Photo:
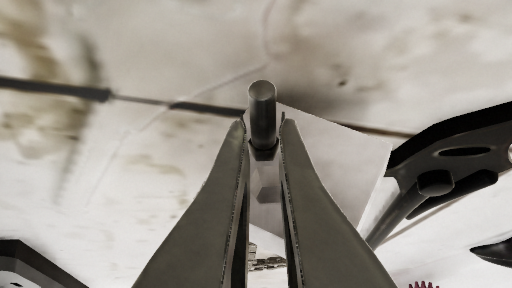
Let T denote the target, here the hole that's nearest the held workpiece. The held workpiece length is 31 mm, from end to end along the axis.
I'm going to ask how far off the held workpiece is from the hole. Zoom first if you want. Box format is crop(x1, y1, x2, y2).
crop(160, 40, 350, 230)
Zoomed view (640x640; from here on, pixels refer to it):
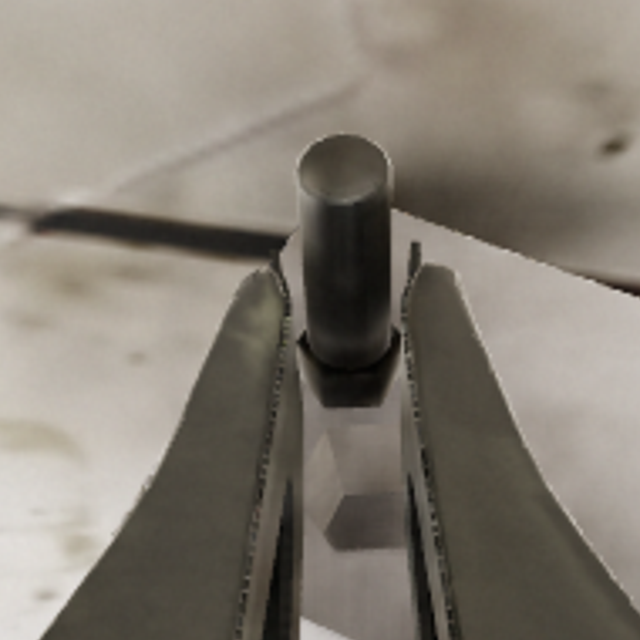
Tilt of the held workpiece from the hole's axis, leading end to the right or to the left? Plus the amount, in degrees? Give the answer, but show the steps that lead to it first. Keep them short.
Leading end at (350, 373)
30 mm back along its center line: (343, 176)
If it were straight, that would be at (314, 211)
The difference has a component of 35.9 px to the right
At about 11.52 px/mm, that's 35.9 / 11.52 = 3.1 mm
Its rear end leans asin(3.1 / 30) = 6° that way, so its leading end points to the left
=> 6° left
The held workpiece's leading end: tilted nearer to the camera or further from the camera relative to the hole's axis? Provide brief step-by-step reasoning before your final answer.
Leading end at (350, 373)
30 mm back along its center line: (343, 176)
If it were straight, that would be at (314, 211)
The difference has a component of 30.0 px further from the camera
At about 9.46 px/mm, that's 30.0 / 9.46 = 3.2 mm
Its rear end leans asin(3.2 / 30) = 6° that way, so its leading end points nearer to the camera
=> Nearer
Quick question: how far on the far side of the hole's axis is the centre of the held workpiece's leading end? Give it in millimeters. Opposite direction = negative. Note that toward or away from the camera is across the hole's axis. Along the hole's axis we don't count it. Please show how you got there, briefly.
Leading end at (350, 373), hole at (370, 485)
Gap along the axis ≈ 14.9 mm
Pushed straight in, it lands at (364, 436)
Its miss has a component of 49.9 px further from the camera
Scale that way ≈ 8.22 px/mm
Offset = 49.9 / 8.22 = 6.1 mm
=> +6.1
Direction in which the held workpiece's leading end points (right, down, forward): [0.04, 0.59, 0.81]
